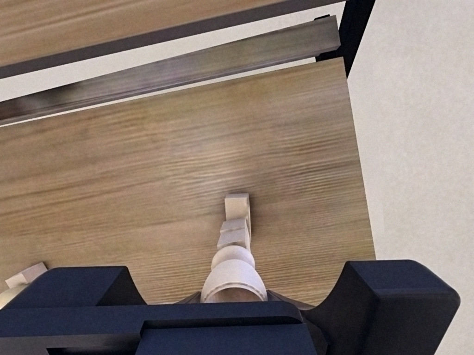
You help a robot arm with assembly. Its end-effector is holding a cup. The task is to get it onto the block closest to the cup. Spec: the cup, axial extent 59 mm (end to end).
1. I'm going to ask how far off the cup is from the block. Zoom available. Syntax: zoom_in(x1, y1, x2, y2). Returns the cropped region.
zoom_in(180, 220, 280, 320)
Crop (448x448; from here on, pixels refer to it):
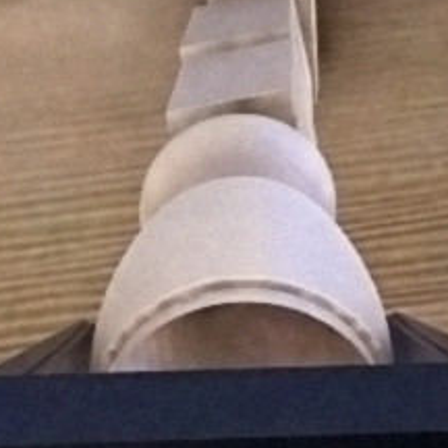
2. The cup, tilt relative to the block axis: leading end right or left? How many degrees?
Left, 5 deg
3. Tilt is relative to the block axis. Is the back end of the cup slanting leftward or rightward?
It slants rightward.
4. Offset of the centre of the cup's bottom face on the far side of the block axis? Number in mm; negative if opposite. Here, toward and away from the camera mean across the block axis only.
3
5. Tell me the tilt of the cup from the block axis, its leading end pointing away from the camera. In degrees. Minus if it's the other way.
2
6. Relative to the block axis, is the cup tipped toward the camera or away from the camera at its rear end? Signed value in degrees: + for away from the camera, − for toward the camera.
-2
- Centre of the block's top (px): (241,163)
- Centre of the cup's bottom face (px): (238,204)
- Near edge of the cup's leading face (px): (249,112)
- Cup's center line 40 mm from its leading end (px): (241,341)
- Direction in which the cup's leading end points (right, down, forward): [-0.03, -0.12, 0.99]
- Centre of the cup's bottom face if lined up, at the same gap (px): (237,193)
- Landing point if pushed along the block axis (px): (241,174)
